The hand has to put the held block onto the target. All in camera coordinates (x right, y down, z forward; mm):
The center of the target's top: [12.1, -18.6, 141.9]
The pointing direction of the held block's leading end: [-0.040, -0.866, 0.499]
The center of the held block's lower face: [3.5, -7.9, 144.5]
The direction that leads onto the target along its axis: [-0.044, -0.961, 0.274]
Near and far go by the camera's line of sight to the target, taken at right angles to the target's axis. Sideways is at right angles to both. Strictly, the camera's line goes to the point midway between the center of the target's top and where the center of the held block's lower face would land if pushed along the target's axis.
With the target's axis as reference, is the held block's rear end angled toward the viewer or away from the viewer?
Toward

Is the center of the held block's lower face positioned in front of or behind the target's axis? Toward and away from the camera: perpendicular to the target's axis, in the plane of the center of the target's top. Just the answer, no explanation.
Behind

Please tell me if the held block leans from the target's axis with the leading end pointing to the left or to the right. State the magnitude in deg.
0.9° left

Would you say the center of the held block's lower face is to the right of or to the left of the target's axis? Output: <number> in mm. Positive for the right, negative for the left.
-9
